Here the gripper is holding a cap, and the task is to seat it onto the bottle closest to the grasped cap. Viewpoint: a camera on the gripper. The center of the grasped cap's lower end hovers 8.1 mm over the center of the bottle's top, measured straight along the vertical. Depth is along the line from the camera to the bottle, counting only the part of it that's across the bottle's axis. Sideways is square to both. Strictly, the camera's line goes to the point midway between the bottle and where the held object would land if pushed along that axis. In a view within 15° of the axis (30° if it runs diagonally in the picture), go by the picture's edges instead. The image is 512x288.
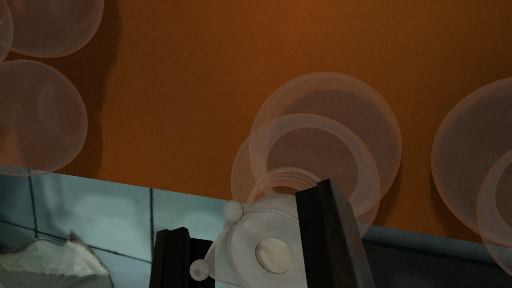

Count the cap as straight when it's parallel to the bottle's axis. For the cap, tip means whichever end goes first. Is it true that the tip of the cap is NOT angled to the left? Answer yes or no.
yes
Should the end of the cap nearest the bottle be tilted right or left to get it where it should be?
left
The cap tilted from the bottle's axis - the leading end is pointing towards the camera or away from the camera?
away
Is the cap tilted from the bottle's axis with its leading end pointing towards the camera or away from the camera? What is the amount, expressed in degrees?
away, 3°
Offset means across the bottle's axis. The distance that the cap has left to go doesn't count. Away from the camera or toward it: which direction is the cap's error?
Away from the camera.
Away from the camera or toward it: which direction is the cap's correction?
Toward the camera.
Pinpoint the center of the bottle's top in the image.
[284, 222]
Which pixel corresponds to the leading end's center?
[284, 238]
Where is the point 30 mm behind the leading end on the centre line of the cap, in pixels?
[260, 277]
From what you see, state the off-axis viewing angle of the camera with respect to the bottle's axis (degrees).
31°
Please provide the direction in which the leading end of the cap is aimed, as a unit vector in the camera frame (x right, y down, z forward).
[0.34, -0.20, 0.92]
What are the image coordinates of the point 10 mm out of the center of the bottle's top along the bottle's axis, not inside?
[278, 234]
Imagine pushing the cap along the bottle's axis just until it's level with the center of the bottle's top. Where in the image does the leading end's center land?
[289, 229]
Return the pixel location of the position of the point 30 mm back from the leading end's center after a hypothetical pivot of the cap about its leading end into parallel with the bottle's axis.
[263, 284]
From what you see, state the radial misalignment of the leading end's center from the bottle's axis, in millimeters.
3.5 mm
